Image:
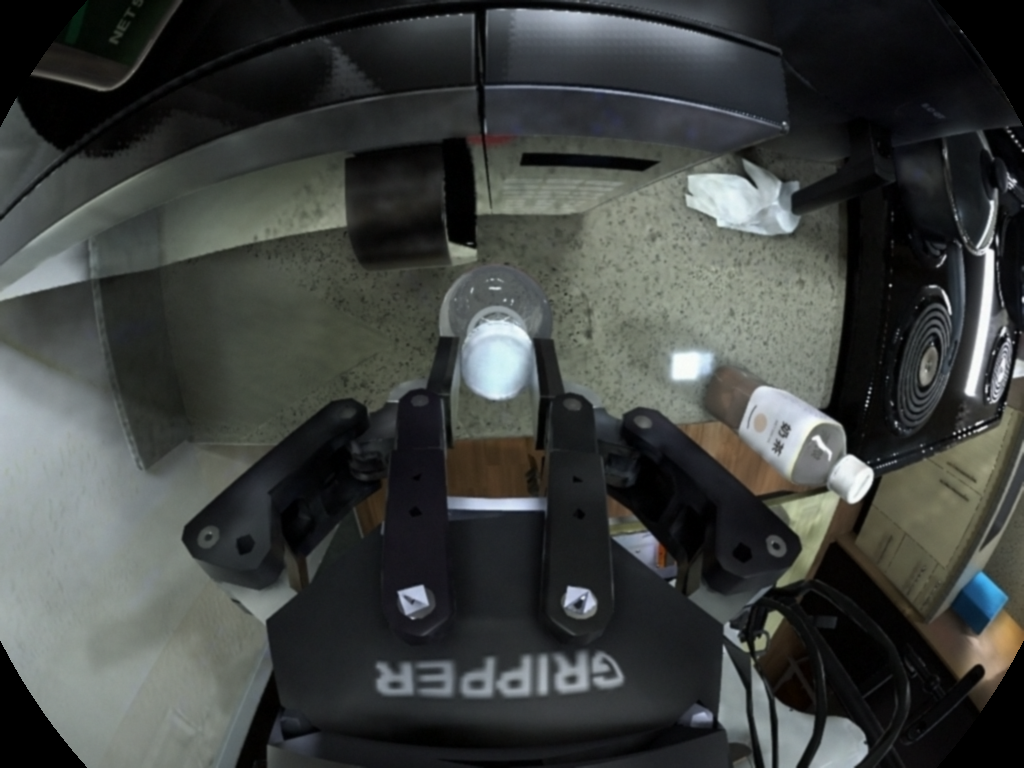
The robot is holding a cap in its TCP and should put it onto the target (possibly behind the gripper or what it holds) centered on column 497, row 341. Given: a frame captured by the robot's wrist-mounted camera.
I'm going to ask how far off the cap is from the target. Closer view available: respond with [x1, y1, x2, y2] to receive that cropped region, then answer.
[440, 280, 590, 430]
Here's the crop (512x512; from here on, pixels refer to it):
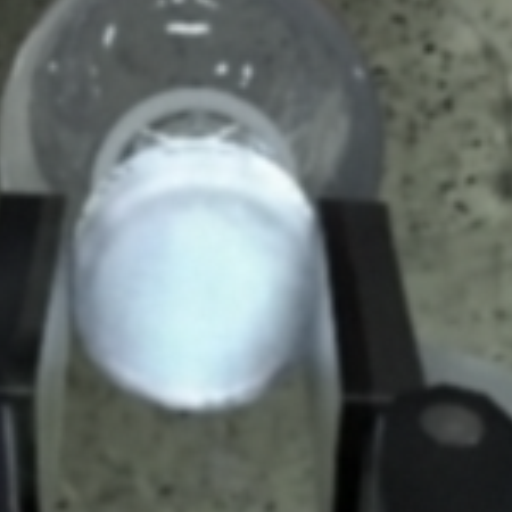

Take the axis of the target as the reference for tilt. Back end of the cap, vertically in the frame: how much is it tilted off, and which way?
8°, down
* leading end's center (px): (196, 259)
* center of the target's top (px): (197, 208)
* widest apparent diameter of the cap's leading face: 248 px
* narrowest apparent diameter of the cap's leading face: 232 px
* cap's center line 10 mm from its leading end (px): (196, 295)
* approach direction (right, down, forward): [-0.04, -0.32, 0.95]
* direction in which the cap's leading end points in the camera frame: [-0.03, -0.45, 0.89]

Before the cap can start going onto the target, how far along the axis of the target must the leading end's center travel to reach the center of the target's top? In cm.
Hard to tell from nearly end-on: roughly 1.70 to 3.60 cm. A look from the side would help.
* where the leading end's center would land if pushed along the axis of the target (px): (196, 210)
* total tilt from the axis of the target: 8°
